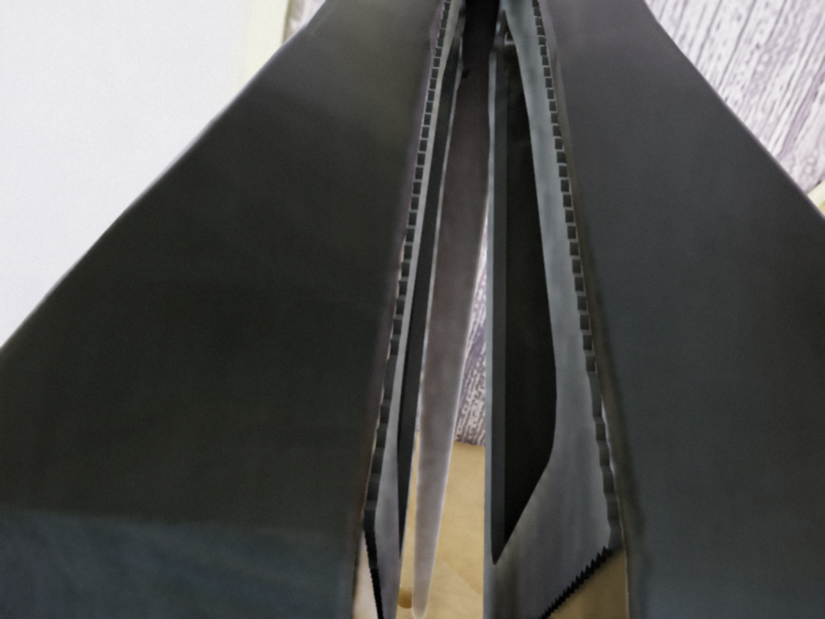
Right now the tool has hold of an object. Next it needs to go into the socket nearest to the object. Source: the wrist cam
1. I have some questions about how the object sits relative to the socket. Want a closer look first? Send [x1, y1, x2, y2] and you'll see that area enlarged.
[360, 509, 470, 619]
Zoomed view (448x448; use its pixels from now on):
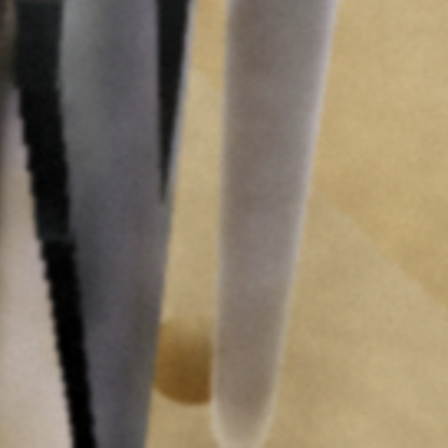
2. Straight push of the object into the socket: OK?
Not yet. Swing the object's tail end 12 degrees farther from the camera, pivoting on its leading end. Shift the object 3 mm left and 9 mm farther from the camera. Then guide it straight in.
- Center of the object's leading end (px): (240, 427)
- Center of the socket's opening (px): (192, 359)
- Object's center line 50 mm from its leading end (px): (271, 108)
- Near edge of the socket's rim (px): (189, 405)
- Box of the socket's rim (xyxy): [142, 314, 243, 404]
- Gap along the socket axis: 8 mm
